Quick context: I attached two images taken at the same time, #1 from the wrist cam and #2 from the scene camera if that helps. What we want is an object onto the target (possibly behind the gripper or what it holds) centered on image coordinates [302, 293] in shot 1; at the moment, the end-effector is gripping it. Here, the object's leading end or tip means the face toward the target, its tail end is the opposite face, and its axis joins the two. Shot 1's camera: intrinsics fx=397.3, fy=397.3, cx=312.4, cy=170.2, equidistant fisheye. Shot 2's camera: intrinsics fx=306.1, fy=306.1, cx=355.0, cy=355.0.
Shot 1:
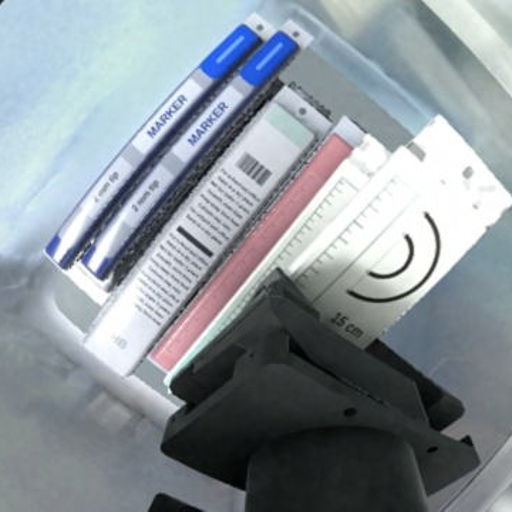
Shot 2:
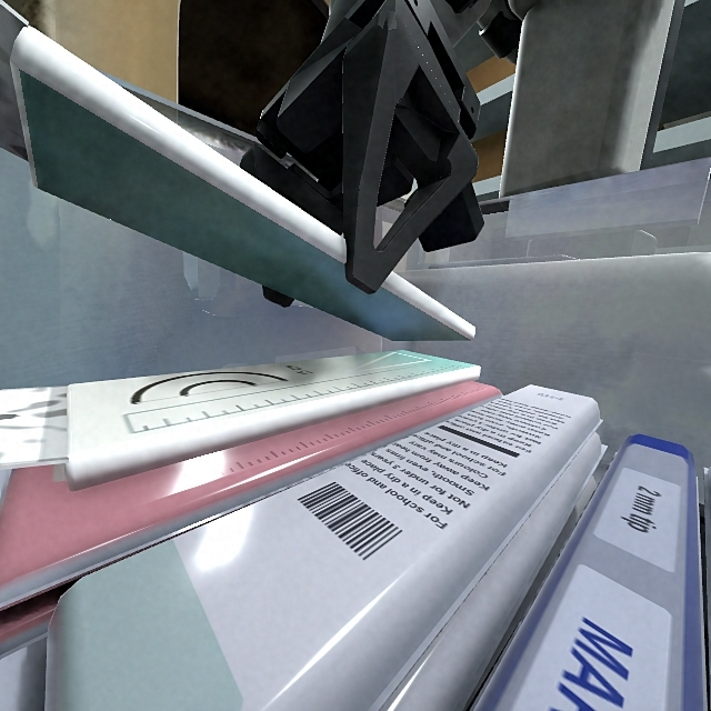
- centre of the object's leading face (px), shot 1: (314, 318)
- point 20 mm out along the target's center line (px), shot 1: (307, 300)
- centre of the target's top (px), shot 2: (313, 374)
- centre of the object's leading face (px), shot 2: (318, 286)
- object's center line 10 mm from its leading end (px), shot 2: (322, 266)
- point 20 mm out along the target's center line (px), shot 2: (315, 332)
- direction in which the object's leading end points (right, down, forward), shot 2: [-0.19, 0.97, -0.14]
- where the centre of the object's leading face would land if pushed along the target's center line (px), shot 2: (315, 372)
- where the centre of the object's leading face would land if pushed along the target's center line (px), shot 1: (303, 301)
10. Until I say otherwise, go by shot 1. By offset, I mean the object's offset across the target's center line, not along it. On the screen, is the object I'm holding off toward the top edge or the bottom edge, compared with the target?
bottom
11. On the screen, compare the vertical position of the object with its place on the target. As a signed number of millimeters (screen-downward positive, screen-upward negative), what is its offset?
+5.1 mm
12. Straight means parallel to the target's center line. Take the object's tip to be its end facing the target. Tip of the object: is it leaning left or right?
Right.
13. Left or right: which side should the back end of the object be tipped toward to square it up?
Right
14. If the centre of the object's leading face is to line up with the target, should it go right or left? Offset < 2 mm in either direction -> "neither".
neither
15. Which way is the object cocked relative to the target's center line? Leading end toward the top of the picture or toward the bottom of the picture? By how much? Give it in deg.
19° up
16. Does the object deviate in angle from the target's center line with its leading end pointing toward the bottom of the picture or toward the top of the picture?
up
